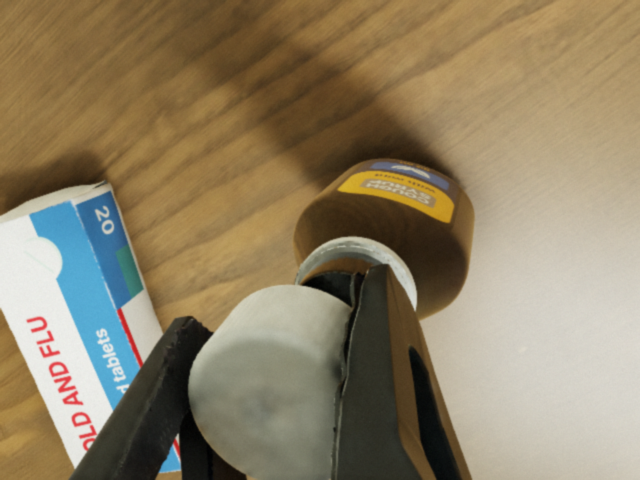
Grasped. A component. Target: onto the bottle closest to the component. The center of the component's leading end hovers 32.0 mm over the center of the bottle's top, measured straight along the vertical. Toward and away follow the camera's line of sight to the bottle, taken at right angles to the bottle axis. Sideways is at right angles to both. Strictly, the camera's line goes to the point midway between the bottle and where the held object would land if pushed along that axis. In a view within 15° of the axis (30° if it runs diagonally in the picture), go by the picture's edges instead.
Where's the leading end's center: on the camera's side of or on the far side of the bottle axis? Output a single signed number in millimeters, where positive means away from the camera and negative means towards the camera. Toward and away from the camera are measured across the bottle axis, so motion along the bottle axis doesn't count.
-5.9

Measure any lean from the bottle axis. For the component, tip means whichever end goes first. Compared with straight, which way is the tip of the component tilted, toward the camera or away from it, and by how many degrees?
Toward the camera, 5°

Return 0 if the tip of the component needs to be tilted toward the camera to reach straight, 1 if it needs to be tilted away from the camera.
1
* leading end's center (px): (301, 362)
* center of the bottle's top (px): (339, 324)
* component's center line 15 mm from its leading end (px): (272, 411)
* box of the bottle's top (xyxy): [285, 270, 395, 375]
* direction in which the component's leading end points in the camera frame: [0.28, -0.36, 0.89]
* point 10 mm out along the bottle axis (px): (329, 343)
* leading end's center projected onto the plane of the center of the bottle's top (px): (341, 297)
